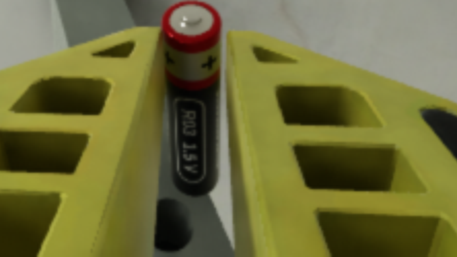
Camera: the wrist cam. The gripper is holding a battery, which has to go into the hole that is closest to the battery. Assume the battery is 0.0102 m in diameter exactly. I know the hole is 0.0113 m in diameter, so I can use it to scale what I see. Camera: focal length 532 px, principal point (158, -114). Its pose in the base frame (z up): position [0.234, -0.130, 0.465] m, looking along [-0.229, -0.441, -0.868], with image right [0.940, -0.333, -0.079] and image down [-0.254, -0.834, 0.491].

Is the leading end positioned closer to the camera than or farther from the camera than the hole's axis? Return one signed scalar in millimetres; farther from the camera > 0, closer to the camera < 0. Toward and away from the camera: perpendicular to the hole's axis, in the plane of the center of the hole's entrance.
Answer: +2.6

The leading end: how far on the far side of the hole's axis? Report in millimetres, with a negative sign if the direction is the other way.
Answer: +2.6

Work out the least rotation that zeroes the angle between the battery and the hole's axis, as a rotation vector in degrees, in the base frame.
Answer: [0, 0, -5]

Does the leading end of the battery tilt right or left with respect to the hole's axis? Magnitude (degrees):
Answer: Right, 5°

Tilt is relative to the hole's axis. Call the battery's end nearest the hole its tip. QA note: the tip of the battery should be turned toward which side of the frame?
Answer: Left

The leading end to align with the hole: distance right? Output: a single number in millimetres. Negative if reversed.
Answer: -4.4

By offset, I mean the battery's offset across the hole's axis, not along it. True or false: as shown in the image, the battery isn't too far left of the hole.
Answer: True

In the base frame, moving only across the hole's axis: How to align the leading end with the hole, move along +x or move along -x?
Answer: -x

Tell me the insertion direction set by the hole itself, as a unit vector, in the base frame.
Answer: [-0.37, -0.93, 0.00]

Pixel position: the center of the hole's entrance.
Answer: (168, 224)

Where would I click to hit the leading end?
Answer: (195, 174)

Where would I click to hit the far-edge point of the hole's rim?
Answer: (172, 198)

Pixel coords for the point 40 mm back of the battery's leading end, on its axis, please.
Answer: (191, 34)

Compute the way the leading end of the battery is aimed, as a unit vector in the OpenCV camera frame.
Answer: [0.05, 0.87, 0.50]

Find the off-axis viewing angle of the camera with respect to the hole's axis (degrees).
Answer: 28°

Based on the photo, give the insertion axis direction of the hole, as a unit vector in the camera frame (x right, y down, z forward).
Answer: [-0.04, 0.87, 0.49]

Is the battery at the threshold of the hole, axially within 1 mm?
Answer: No

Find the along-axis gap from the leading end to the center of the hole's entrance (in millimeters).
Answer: 15.3 mm

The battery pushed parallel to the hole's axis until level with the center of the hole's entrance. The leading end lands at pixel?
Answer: (189, 215)

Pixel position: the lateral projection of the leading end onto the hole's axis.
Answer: (172, 182)

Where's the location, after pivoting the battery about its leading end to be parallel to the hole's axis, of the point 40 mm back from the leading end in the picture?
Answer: (213, 34)
